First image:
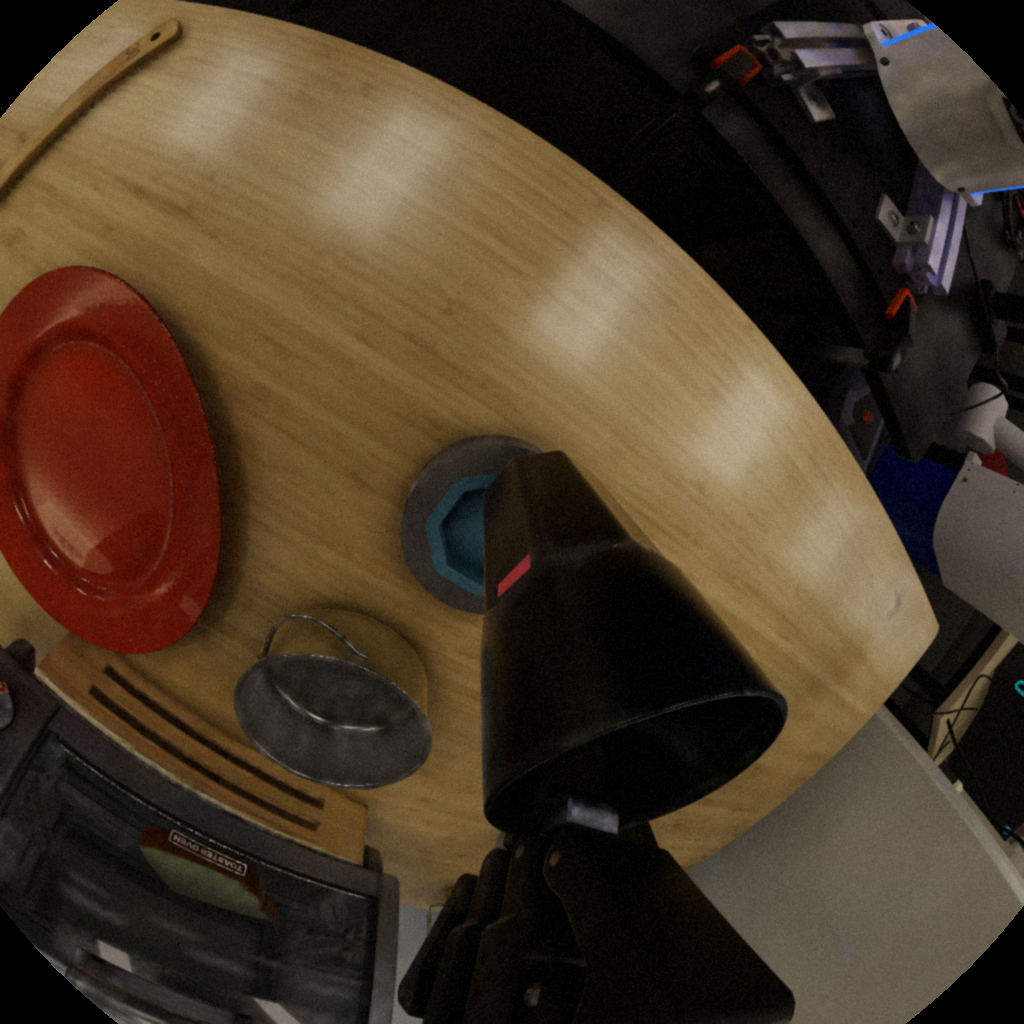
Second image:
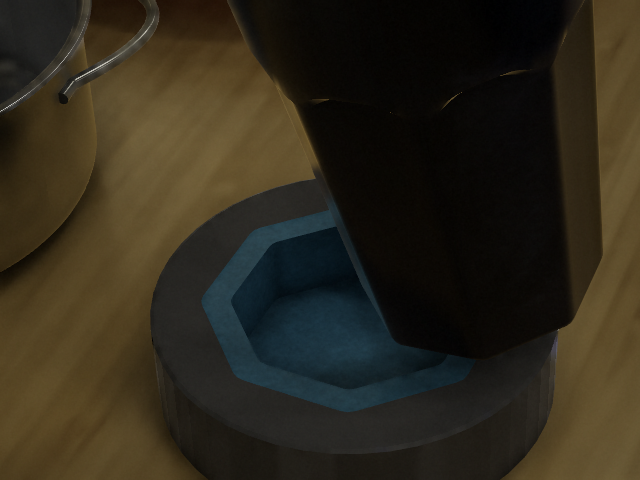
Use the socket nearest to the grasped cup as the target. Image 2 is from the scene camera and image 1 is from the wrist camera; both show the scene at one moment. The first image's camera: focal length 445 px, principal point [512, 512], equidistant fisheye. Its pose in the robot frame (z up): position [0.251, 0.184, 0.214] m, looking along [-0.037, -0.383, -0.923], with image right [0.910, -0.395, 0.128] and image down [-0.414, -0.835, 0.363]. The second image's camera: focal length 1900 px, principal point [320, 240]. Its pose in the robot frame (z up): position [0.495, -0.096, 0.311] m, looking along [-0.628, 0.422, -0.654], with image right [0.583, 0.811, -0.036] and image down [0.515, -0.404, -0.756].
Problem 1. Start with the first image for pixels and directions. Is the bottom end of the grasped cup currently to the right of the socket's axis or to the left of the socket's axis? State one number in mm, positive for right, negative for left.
26.0
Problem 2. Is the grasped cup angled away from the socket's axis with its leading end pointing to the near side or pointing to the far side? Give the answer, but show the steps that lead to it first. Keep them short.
If it were straight, the grasped cup would be seen about 23° from end-on
It's seen about 33° from end-on
Its rear end leans 33 - 23 = 10° to the far side, so its leading end points to the near side
So: Near side
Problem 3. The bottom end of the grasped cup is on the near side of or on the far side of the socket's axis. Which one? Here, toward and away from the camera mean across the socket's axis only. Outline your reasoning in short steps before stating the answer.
The first image: leading end at [540, 502], socket at [495, 537]
The second image: leading end at [482, 272], socket at [353, 301]
Let g be the gap along the axis, d the offset away from the first image's camera, and s the offset to the right in the first image
s ≈ 26.0 mm
In the first image it looks -10.7 mm out along the axis: 0.43 g + 0.9 d - 0.12 s = -10.7
In the second image it looks 5.4 mm out along the axis: 0.73 g - 0.34 d - 0.59 s = 5.4
Solving: g = 20.0 mm, d = -18.0 mm
So: Near side
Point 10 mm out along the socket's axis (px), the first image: [496, 545]
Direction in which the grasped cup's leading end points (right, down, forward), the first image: [-0.15, -0.53, 0.84]
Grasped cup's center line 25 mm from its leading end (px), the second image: [463, 191]
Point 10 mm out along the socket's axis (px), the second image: [352, 269]
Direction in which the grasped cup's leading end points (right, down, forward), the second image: [0.21, 0.70, 0.68]
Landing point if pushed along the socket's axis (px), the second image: [480, 337]
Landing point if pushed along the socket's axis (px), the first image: [533, 488]
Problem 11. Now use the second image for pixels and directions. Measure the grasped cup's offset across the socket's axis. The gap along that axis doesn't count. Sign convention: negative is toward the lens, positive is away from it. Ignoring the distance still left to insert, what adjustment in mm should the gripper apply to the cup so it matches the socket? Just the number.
12.3
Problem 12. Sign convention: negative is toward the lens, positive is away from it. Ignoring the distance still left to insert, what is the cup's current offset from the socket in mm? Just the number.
-12.3
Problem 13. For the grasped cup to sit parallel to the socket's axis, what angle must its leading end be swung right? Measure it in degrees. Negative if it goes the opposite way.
-10
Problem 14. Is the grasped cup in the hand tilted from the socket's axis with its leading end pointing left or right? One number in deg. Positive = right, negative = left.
10
